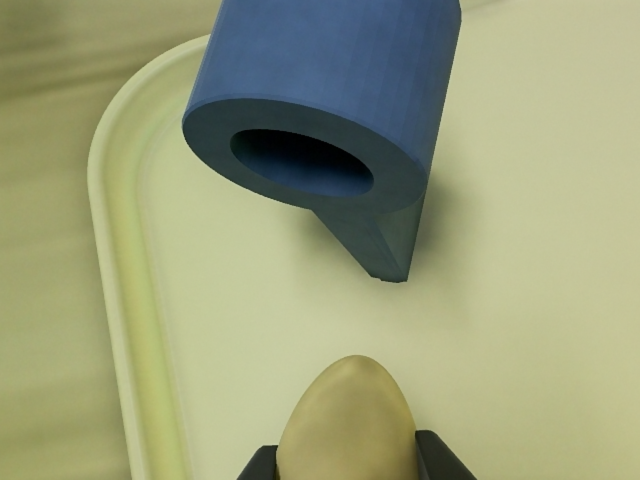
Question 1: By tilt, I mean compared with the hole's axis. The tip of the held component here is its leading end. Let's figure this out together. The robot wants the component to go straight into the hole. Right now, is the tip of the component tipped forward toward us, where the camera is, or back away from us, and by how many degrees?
Back away from us, 6 degrees.
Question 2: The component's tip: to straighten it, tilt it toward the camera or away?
Toward, by 6°.
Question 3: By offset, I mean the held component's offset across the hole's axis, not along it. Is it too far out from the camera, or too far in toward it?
Too far out from the camera, 3.8 mm.
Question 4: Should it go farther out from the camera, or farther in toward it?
Farther in toward the camera, 3.8 mm.
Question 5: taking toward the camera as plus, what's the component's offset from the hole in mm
-3.8 mm
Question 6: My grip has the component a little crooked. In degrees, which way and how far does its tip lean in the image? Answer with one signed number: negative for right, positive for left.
8°
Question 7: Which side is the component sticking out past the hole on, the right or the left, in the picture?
right
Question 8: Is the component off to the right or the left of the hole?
It's off to the right.
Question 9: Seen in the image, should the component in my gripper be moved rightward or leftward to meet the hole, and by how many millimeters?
Leftward, 16.4 mm
